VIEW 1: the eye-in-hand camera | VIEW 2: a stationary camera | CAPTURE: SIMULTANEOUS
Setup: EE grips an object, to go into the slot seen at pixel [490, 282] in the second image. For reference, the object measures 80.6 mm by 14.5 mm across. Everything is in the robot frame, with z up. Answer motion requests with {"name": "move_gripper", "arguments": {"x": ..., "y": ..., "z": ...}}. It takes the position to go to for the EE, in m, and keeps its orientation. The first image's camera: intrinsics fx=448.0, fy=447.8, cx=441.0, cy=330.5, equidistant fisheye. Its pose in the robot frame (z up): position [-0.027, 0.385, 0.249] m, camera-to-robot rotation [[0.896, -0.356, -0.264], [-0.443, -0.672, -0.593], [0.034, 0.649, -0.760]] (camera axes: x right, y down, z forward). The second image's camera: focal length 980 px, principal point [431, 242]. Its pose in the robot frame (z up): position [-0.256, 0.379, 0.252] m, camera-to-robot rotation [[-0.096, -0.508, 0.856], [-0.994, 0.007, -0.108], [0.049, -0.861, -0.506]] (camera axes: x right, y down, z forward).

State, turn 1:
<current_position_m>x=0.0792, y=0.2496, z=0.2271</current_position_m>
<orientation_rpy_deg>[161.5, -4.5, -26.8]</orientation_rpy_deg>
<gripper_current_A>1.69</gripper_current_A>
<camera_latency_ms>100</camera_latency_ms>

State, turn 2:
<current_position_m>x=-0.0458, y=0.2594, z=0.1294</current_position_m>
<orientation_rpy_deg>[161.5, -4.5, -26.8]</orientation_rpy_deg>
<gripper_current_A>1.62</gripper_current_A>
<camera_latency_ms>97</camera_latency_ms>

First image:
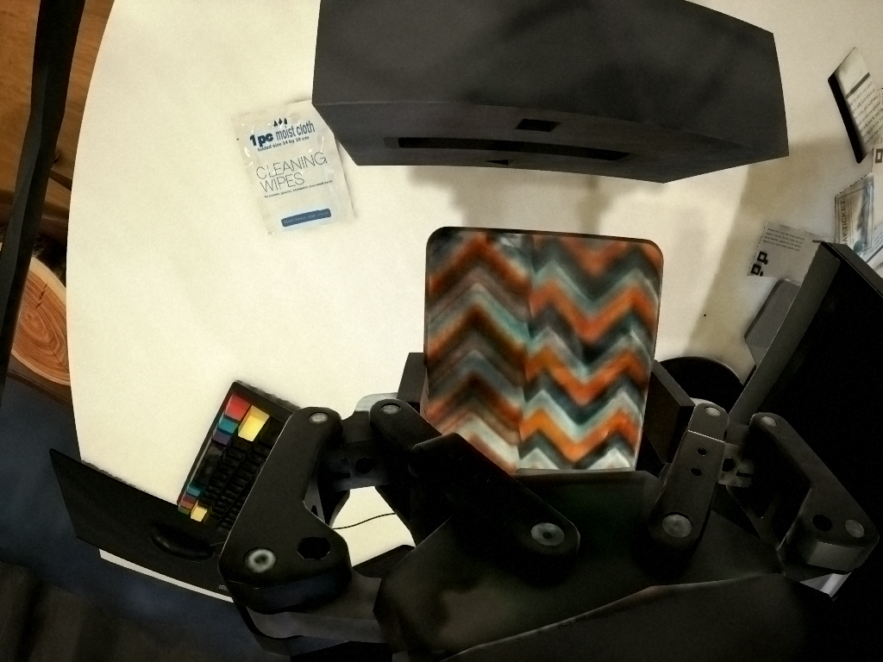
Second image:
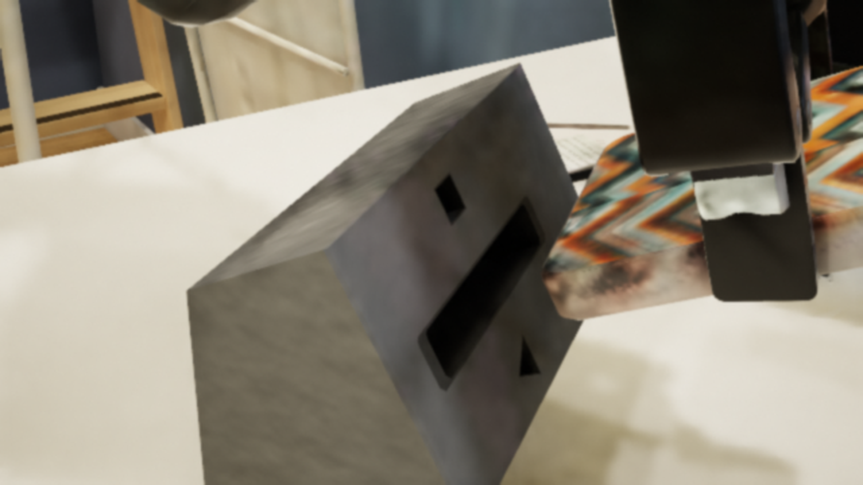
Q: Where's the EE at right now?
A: x=-0.0458, y=0.2594, z=0.1294
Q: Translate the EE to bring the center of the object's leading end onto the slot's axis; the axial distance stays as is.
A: {"name": "move_gripper", "arguments": {"x": -0.0559, "y": 0.2611, "z": 0.1239}}
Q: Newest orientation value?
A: [161.5, -4.5, -26.8]
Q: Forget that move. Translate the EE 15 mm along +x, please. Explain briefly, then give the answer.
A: Now at x=-0.0458, y=0.2594, z=0.1294
Move by x=0.0150, y=0.0000, z=0.0000
x: -0.0458 + 0.0150 = -0.0308
y: 0.2594 + 0.0000 = 0.2594
z: 0.1294 + 0.0000 = 0.1294
=> {"name": "move_gripper", "arguments": {"x": -0.0308, "y": 0.2594, "z": 0.1294}}
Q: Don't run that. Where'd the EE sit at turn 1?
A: x=0.0792, y=0.2496, z=0.2271
